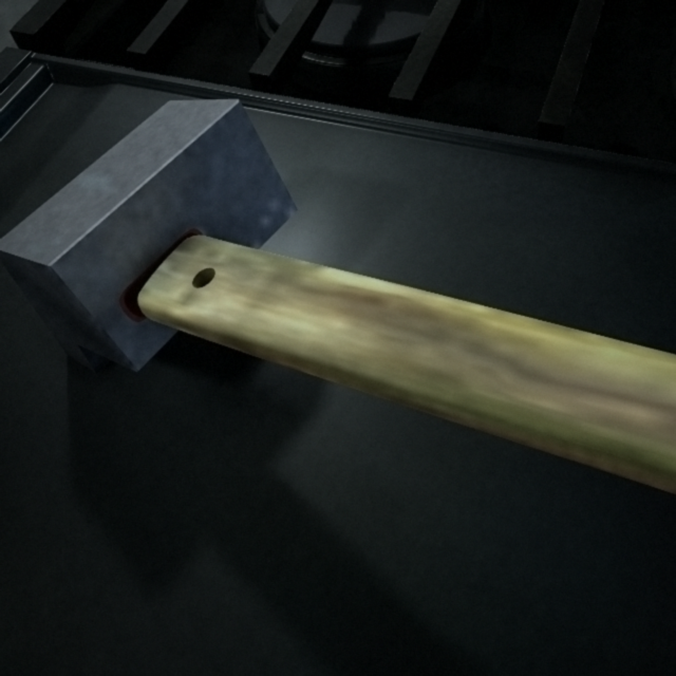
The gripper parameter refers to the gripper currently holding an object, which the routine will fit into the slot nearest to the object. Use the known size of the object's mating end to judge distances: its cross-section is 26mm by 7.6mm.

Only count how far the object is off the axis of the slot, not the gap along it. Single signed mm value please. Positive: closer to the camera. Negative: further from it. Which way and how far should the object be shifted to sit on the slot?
-2.3
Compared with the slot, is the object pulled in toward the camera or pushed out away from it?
Pulled in
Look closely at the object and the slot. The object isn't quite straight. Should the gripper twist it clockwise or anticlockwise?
clockwise
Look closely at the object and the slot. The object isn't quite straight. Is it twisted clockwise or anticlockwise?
anticlockwise
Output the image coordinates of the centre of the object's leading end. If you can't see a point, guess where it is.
[166, 273]
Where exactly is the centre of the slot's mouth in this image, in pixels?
[166, 274]
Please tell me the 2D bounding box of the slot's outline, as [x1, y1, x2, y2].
[123, 232, 206, 317]
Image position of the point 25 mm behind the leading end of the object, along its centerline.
[223, 289]
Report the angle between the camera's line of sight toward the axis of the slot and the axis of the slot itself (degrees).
33
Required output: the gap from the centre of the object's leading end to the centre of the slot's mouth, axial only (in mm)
3.2
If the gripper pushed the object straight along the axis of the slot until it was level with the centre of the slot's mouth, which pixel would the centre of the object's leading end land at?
[159, 272]
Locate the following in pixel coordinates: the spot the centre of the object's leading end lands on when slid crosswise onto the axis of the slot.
[173, 276]
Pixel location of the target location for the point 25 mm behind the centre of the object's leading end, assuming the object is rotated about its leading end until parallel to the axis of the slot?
[223, 289]
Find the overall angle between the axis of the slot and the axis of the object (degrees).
0
